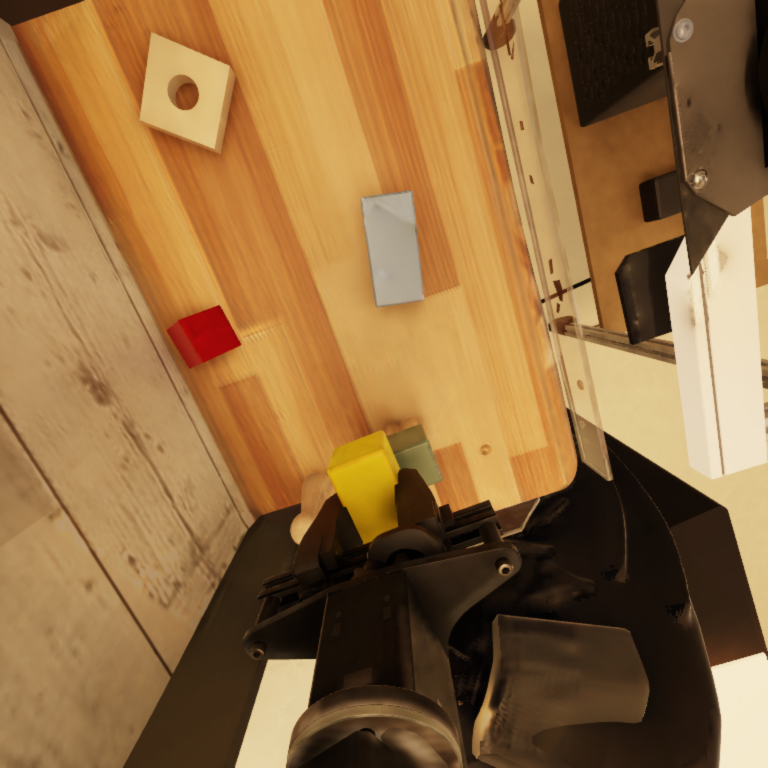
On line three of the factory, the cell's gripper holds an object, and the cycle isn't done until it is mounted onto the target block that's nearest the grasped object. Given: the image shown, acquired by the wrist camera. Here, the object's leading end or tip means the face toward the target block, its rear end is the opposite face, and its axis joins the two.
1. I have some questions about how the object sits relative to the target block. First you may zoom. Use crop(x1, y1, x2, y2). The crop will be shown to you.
crop(280, 440, 480, 640)
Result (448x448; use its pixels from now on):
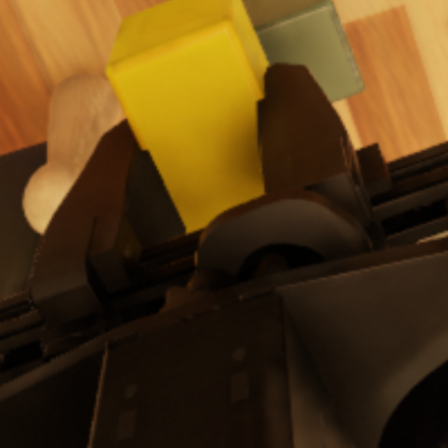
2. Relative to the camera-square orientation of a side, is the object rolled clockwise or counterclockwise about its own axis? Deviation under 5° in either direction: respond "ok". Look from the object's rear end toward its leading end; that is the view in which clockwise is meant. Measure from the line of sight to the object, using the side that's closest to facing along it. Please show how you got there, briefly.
Across its leading end, its midline runs from x=169, y=124 to x=278, y=83
Square to the camera, that would run from x=164, y=103 to x=282, y=105
So it's rolled about 24° counterclockwise
=> counterclockwise
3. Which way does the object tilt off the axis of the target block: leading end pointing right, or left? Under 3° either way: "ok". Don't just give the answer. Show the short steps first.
Leading end at x=223, y=104
20 mm back along its center line: x=222, y=147
If it were straight, that would be at x=225, y=151
The difference has a component of 2.3 px left
At about 4.53 px/mm, that's 2.3 / 4.53 = 0.5 mm
Its rear end leans asin(0.5 / 20) = 1° that way, so its leading end points right
=> ok
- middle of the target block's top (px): x=298, y=66
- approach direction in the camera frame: [-0.03, -0.25, 0.97]
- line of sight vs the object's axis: 27°
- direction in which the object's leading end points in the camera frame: [0.00, -0.21, 0.98]
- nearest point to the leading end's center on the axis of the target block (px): x=304, y=95
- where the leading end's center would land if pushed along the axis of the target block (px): x=222, y=74
